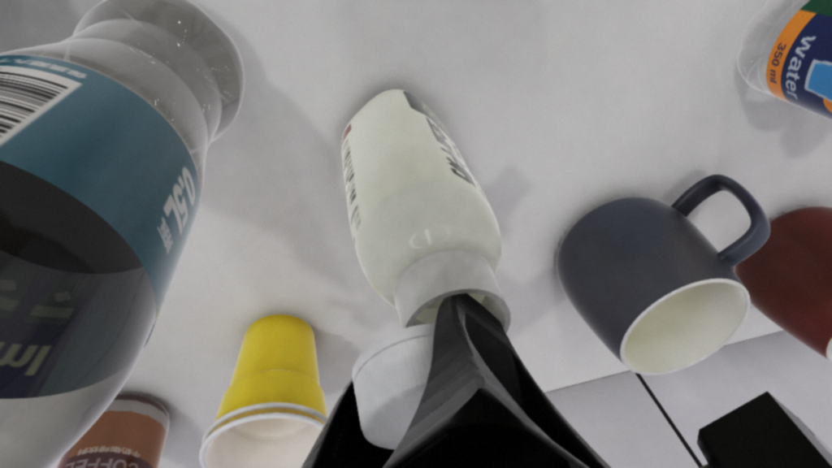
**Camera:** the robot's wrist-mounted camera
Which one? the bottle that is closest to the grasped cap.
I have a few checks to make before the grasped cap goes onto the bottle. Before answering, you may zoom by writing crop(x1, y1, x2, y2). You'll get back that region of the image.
crop(200, 98, 570, 468)
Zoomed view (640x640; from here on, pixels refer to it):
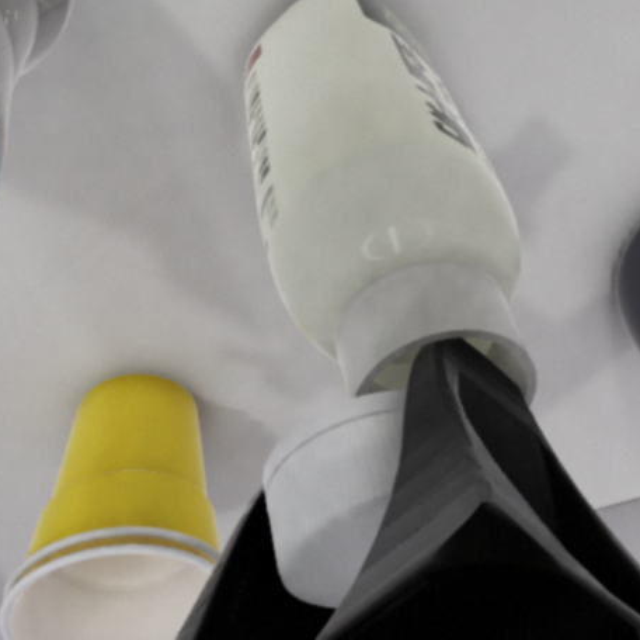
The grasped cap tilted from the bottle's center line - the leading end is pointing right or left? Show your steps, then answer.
Leading end at (372, 461)
10 mm back along its center line: (386, 512)
If it were straight, that would be at (383, 509)
The difference has a component of 2.1 px right
At about 5.98 px/mm, that's 2.1 / 5.98 = 0.4 mm
Its back end leans asin(0.4 / 10) = 2° that way, so its leading end points left
Answer: Left
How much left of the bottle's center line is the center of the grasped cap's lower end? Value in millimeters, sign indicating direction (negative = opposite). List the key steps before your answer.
Leading end at (372, 461), bottle at (445, 400)
Gap along the axis ≈ 2.9 mm
Pushed straight on, it lands at (369, 448)
Its miss has a component of 85.6 px left
Scale that way ≈ 5.62 px/mm
Offset = 85.6 / 5.62 = 15.2 mm
Answer: 15.2
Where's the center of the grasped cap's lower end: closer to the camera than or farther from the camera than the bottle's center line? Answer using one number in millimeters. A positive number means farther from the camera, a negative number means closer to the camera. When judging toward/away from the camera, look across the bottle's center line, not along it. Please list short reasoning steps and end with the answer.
Leading end at (372, 461), bottle at (445, 400)
Gap along the axis ≈ 2.9 mm
Pushed straight on, it lands at (369, 448)
Its miss has a component of 25.1 px farther from the camera
Scale that way ≈ 3.67 px/mm
Offset = 25.1 / 3.67 = 6.8 mm
Answer: 6.8
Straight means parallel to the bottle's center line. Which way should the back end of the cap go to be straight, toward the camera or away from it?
Toward the camera, by 6°.
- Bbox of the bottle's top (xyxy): [351, 330, 537, 463]
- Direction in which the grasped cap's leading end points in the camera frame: [-0.23, -0.64, 0.73]
